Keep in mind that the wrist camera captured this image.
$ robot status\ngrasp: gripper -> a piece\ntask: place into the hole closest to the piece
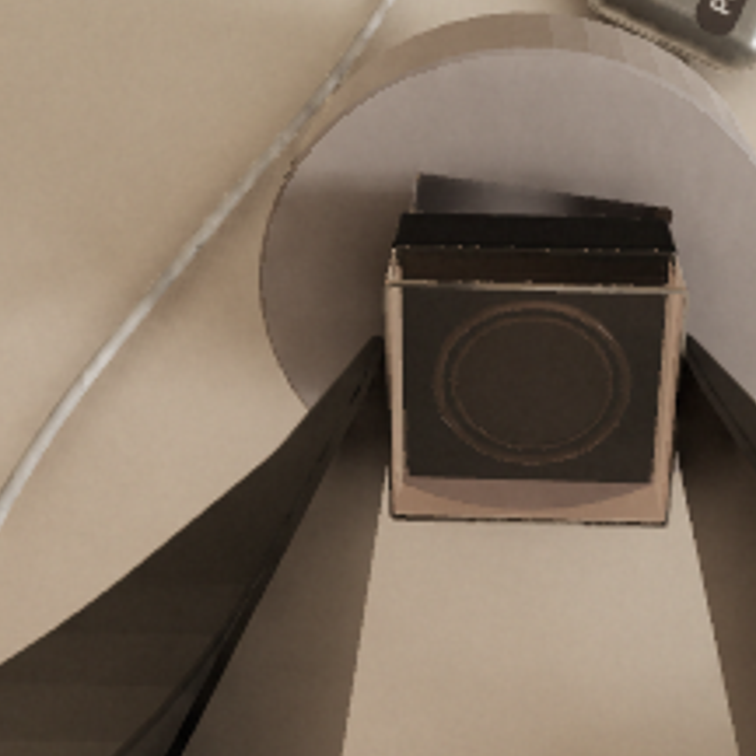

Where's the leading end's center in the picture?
(530, 325)

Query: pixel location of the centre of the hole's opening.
(526, 300)

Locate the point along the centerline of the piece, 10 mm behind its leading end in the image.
(531, 370)

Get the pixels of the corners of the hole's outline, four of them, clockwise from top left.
(416, 172), (676, 209), (627, 418), (387, 385)

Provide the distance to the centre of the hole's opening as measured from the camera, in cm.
16.2 cm

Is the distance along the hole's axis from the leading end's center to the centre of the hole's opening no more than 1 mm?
No

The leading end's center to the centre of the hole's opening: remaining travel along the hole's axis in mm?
9.0 mm

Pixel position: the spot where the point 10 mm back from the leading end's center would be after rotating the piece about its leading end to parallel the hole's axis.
(531, 370)

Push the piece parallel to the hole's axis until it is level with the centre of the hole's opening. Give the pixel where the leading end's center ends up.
(529, 289)

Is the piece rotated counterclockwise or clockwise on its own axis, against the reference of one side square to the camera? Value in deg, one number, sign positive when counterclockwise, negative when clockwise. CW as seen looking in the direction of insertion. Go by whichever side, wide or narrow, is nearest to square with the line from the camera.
-3

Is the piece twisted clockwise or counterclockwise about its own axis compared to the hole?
Counterclockwise

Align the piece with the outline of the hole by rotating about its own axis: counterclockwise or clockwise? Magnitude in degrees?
8° clockwise

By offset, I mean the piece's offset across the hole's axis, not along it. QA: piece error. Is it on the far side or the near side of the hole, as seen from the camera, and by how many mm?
Near side, 2.2 mm

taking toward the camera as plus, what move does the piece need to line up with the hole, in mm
-2.2 mm
